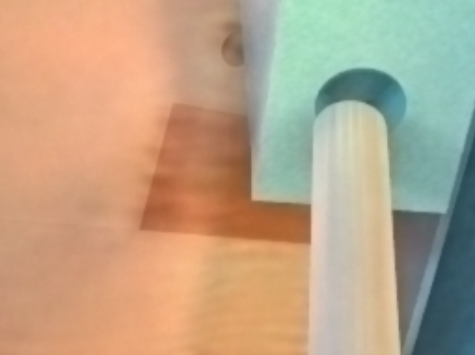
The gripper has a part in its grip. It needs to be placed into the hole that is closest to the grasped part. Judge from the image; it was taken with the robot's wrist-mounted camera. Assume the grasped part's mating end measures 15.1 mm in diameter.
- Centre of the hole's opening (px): (360, 106)
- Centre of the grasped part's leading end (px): (350, 128)
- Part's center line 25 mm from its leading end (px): (350, 212)
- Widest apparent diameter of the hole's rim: 93 px
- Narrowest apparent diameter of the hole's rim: 75 px
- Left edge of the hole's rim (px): (314, 112)
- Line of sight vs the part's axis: 40 deg
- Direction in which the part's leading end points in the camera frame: [-0.06, -0.62, 0.78]
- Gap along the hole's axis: 2 mm
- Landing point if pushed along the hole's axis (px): (349, 123)
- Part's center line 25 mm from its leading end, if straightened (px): (359, 205)

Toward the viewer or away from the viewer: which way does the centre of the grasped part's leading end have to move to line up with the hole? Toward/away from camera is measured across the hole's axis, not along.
Toward

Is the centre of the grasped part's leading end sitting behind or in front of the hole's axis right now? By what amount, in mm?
4 mm behind

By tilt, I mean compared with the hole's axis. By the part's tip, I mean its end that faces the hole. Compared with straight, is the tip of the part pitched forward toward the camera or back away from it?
The tip is pitched forward toward the camera.

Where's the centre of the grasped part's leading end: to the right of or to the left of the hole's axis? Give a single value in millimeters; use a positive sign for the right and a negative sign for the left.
-3

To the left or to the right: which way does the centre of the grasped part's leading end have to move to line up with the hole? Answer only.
Right

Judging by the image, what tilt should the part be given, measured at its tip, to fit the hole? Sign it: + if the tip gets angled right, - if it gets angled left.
-5°

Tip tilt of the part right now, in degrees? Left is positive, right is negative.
-5°
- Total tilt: 6 deg
